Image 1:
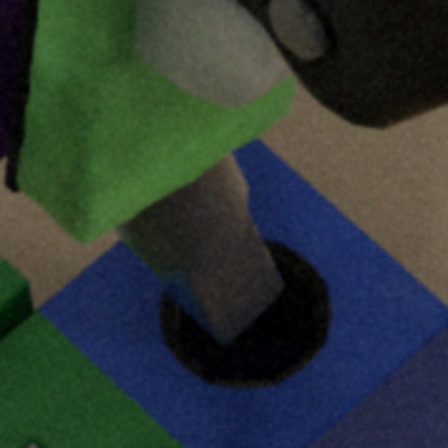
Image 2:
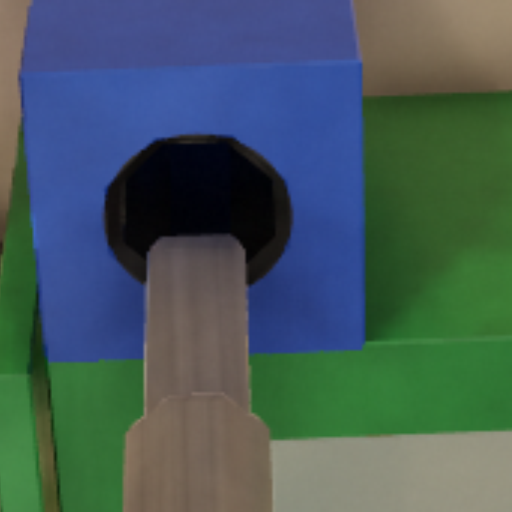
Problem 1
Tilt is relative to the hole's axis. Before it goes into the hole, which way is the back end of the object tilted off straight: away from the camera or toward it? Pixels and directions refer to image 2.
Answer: The back end is tilted 12° away from the camera.
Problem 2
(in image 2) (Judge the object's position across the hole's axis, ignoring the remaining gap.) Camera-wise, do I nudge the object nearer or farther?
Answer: nearer
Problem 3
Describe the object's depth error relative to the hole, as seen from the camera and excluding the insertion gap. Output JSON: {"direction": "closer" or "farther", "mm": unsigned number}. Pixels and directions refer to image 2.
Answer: {"direction": "farther", "mm": 1.6}
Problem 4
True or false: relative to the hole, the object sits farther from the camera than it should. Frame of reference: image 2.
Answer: True
